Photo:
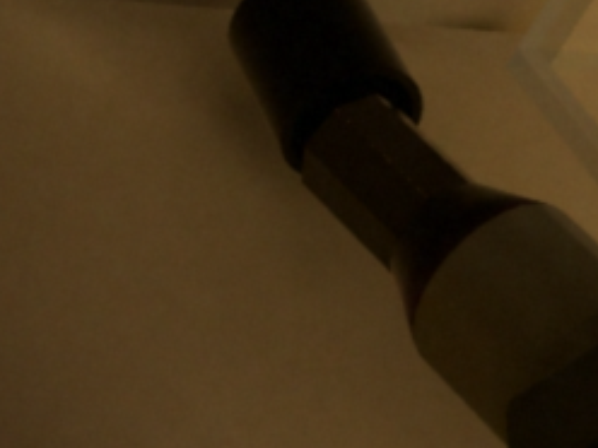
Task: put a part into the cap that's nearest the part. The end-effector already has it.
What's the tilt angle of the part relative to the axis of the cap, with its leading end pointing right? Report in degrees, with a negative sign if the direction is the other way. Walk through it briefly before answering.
Leading end at (351, 146)
30 mm back along its center line: (486, 277)
If it were straight, that would be at (435, 304)
The difference has a component of 57.2 px right
At about 8.02 px/mm, that's 57.2 / 8.02 = 7.1 mm
Its tail end leans asin(7.1 / 30) = 14° that way, so its leading end points left
Final answer: -14
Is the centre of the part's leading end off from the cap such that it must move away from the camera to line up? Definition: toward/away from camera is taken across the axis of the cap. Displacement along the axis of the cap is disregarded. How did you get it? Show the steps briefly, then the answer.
Leading end at (351, 146), cap at (352, 124)
Gap along the axis ≈ 7.5 mm
Pushed straight in, it lands at (331, 109)
Its miss has a component of 22.7 px toward the camera
Scale that way ≈ 4.93 px/mm
Offset = 22.7 / 4.93 = 4.6 mm
Final answer: yes
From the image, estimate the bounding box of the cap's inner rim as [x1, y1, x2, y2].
[291, 74, 412, 173]
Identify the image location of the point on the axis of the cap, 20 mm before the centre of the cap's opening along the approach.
(406, 222)
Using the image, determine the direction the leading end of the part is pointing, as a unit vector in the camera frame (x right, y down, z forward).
[-0.63, -0.54, 0.56]
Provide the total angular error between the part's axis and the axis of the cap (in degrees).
14 degrees
